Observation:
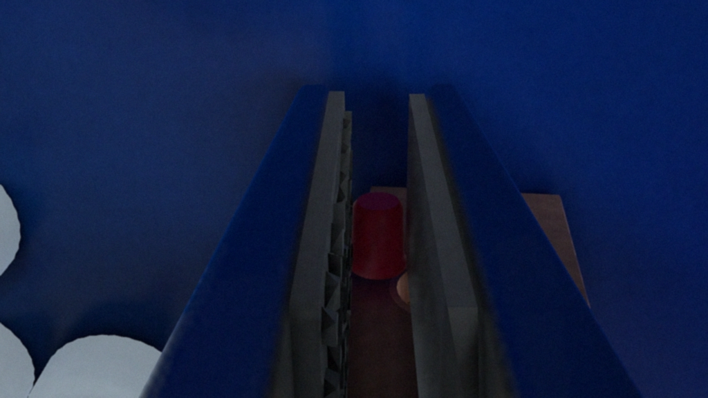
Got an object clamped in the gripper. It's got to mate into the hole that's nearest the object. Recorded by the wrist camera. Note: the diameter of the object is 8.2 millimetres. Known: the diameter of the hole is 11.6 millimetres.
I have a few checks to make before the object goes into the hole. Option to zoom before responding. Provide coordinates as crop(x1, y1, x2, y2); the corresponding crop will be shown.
crop(200, 58, 540, 398)
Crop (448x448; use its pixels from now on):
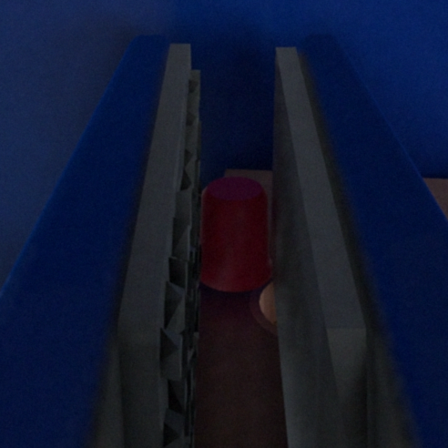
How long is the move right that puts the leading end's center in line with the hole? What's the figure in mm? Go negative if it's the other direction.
+8.6
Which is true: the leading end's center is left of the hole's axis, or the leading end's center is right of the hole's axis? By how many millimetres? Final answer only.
left, 8.6 mm
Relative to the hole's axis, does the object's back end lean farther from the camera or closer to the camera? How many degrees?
farther, 4.4°
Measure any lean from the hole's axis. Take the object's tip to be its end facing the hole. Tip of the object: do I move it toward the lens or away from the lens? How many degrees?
Away from the lens, 4.4°
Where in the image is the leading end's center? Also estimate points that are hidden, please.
(234,271)
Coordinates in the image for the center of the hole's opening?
(312,302)
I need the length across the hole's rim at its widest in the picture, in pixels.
106 px
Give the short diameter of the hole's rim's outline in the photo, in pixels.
64 px
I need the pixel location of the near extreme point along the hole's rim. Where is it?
(313,336)
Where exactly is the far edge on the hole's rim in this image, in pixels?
(311,272)
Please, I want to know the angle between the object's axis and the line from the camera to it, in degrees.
59.0°
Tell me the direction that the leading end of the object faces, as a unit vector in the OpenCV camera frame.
[0.01, 0.90, 0.43]
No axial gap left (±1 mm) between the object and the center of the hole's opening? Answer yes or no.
no
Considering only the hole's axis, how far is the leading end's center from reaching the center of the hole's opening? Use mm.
4.3 mm
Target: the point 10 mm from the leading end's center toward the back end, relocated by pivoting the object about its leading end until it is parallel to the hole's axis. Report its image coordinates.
(233,191)
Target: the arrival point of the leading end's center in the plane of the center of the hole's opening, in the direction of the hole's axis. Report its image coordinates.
(234,303)
